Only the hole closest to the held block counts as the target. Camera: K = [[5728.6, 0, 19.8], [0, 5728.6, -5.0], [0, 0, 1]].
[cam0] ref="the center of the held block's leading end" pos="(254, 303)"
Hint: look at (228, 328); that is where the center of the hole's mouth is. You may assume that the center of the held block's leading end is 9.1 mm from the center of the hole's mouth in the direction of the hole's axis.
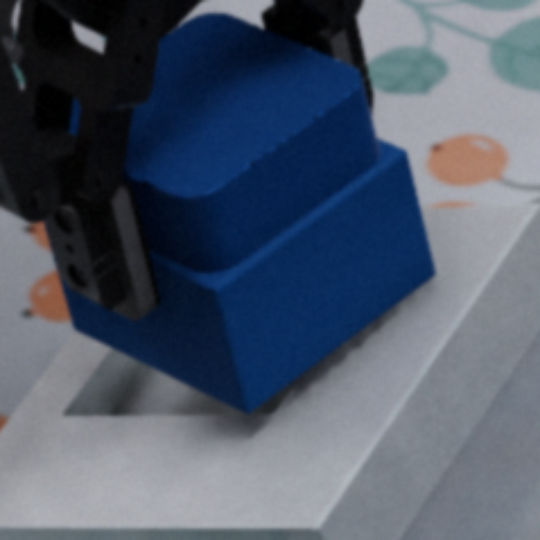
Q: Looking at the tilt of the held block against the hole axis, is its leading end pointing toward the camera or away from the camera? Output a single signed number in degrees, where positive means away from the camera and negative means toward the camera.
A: 6
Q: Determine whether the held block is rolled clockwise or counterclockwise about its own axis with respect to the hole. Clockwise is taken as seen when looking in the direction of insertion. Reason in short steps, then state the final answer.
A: Across its leading end, its midline runs from (158, 373) to (348, 234)
Matched to the hole, that would run from (190, 383) to (316, 225)
So it's rolled about 18° clockwise
=> Clockwise
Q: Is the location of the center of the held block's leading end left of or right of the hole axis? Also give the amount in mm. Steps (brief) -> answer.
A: Leading end at (254, 303), hole at (228, 328)
Gap along the axis ≈ 9.1 mm
Pushed straight in, it lands at (269, 333)
Its miss has a component of 34.8 px right
Scale that way ≈ 4.19 px/mm
Offset = 34.8 / 4.19 = 8.3 mm
=> 8.3 mm right
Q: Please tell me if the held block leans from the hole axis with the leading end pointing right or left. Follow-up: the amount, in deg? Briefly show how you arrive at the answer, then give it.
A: Leading end at (254, 303)
50 mm back along its center line: (209, 133)
If it were straight, that would be at (169, 137)
The difference has a component of 37.9 px right
At about 4.29 px/mm, that's 37.9 / 4.29 = 8.8 mm
Its back end leans asin(8.8 / 50) = 10° that way, so its leading end points left
=> 10 deg left
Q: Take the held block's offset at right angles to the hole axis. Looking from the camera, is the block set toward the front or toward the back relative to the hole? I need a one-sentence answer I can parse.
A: It is set toward the front.
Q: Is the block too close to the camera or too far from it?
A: Too close
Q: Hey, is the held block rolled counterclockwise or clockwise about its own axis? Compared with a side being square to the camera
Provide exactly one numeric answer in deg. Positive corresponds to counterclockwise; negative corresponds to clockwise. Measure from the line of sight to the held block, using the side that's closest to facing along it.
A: 35
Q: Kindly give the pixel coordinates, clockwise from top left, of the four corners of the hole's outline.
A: (185, 248), (396, 241), (274, 413), (60, 416)
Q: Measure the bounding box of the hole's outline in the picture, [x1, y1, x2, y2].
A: [60, 241, 396, 416]
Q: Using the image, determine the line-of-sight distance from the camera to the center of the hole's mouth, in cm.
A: 137.6 cm
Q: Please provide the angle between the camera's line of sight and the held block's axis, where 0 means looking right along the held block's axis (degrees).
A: 55
